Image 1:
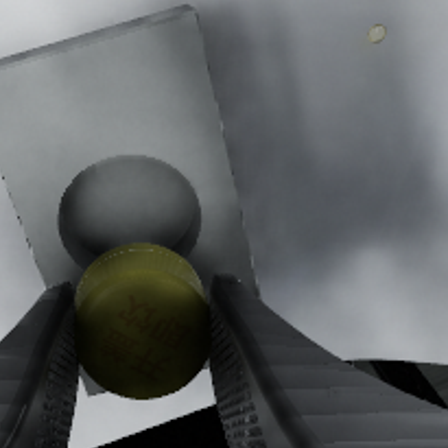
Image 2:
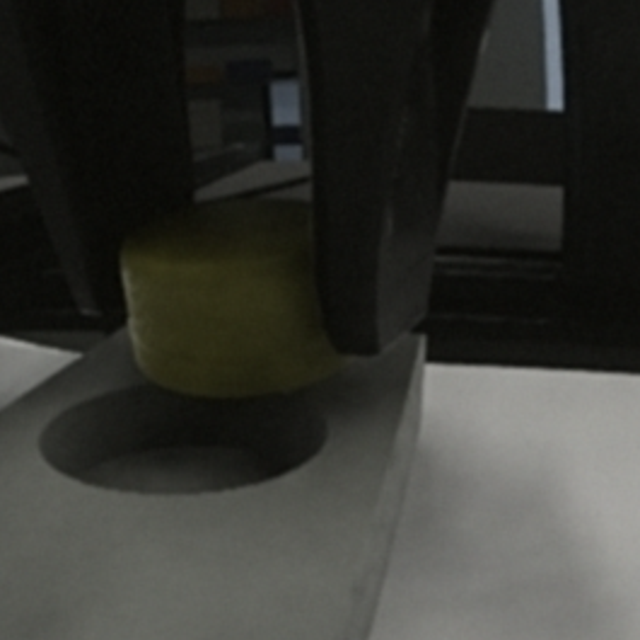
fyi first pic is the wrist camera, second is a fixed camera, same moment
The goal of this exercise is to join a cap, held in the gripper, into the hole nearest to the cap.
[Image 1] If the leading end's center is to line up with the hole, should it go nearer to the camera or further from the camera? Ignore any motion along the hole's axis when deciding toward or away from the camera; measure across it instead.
nearer

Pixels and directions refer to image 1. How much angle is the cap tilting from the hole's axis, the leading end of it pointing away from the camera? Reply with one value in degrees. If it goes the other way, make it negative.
10

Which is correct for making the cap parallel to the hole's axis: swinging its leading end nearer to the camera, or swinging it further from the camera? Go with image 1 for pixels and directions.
nearer
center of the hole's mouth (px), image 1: (129, 222)
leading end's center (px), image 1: (139, 303)
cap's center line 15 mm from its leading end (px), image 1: (143, 335)
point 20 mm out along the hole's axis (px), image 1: (133, 267)
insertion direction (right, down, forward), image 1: [-0.02, -0.34, 0.94]
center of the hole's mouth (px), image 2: (182, 428)
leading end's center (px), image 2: (249, 342)
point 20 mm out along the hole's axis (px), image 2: (173, 260)
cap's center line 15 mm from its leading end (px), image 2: (236, 236)
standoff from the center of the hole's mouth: 5.2 mm
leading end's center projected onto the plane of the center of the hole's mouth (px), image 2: (250, 378)
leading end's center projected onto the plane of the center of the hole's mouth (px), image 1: (138, 291)
